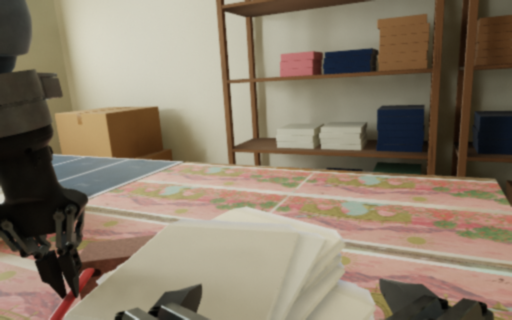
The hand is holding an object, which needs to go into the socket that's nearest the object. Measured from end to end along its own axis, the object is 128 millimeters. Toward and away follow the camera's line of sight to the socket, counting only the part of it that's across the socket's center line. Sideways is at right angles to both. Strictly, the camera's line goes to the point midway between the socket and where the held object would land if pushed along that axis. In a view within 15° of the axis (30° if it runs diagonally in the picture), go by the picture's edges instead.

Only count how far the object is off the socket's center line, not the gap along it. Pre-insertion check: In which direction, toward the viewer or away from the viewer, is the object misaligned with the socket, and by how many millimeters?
Toward the viewer, 9.9 mm
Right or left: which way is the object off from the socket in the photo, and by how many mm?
Left, 6.7 mm
